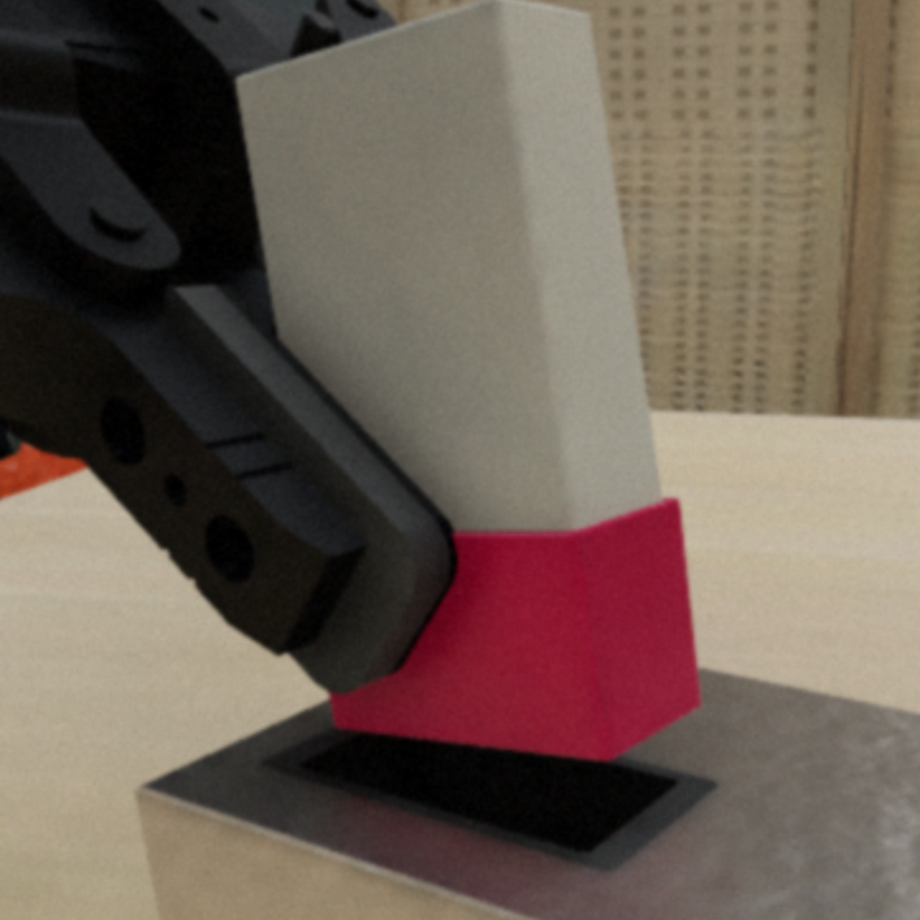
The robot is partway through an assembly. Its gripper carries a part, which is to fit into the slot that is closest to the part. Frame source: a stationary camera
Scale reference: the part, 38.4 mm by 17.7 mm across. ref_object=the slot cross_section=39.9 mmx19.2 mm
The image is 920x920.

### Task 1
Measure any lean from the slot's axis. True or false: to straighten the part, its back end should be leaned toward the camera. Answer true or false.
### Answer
true
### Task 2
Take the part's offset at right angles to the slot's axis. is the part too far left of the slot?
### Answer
no
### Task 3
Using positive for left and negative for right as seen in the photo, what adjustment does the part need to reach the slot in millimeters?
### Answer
+3 mm
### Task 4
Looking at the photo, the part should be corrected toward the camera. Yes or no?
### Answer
No
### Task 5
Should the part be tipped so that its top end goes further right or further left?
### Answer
right
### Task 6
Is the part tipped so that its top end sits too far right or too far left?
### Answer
left
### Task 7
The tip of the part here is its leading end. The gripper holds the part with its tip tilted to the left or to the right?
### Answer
The tip is tilted to the right.
